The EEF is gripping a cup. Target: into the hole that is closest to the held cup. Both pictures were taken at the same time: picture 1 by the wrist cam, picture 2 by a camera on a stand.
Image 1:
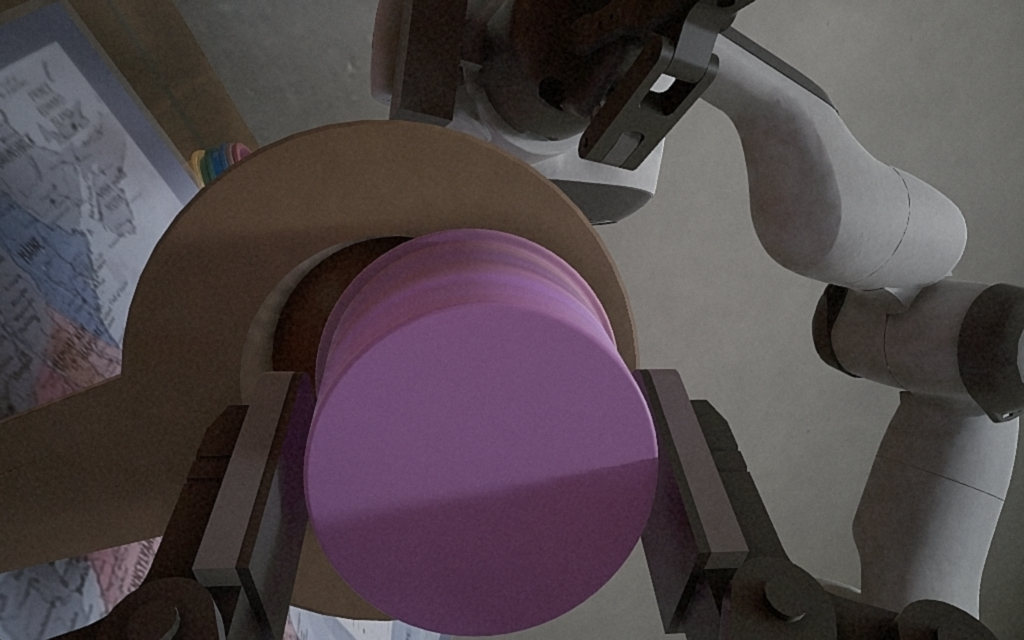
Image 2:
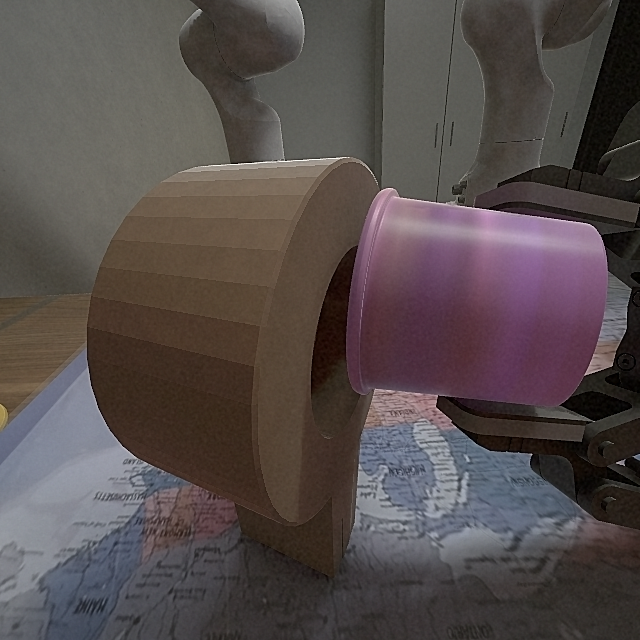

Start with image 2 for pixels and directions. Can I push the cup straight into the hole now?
No. Swing the cup's rear end 3° towards the camera, pivoting on its leading end. Shift the cup 0.0177 m down in the image and 0.0037 m away from the camera. Then push it straight in.
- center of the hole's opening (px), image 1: (392, 382)
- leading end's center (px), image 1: (470, 379)
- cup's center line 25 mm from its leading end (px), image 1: (476, 414)
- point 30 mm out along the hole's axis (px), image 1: (381, 417)
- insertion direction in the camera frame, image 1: [-0.11, -0.12, 0.99]
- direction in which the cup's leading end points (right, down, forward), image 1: [-0.11, -0.18, 0.98]
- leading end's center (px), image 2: (374, 294)
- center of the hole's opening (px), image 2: (352, 341)
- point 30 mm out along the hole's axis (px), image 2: (438, 357)
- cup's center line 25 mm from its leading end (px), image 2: (452, 303)
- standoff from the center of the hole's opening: 0.0067 m
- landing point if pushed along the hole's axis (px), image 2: (356, 292)
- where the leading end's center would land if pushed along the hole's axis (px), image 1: (469, 373)

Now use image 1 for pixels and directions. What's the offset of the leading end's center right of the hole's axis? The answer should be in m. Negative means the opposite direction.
+0.0180

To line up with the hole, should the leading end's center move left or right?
left
